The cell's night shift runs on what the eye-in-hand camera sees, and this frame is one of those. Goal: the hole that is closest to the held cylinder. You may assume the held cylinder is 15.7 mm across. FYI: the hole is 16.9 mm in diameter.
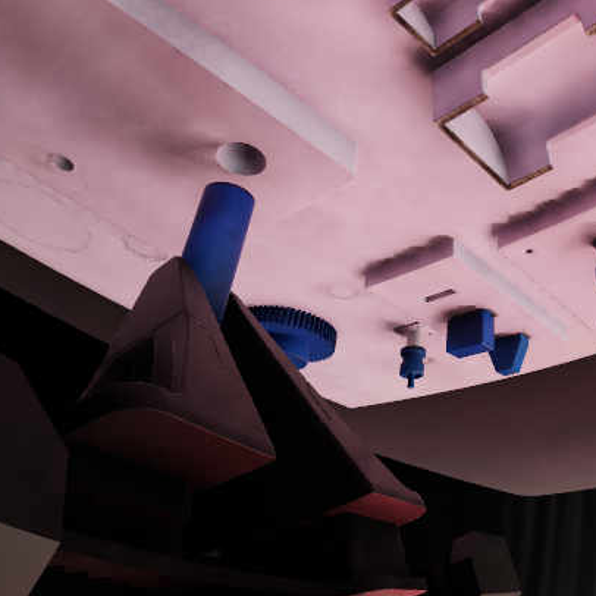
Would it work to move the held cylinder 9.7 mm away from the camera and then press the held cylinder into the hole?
No. Tilt the held cylinder's rear end 4 deg toward the camera, pivoting on its leading end. Then make that move, and guide it straight in.
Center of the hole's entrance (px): (241,159)
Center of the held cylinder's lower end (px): (229,195)
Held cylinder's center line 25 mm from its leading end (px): (206,271)
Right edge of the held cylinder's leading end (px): (255,203)
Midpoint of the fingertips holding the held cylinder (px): (199,282)
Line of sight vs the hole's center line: 52 deg
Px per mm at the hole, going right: 3.0
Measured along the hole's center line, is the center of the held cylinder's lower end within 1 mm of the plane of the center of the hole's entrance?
No
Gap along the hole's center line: 21.8 mm
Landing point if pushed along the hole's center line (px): (244,141)
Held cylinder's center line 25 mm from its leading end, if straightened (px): (209,269)
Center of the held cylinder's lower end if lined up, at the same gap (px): (226,213)
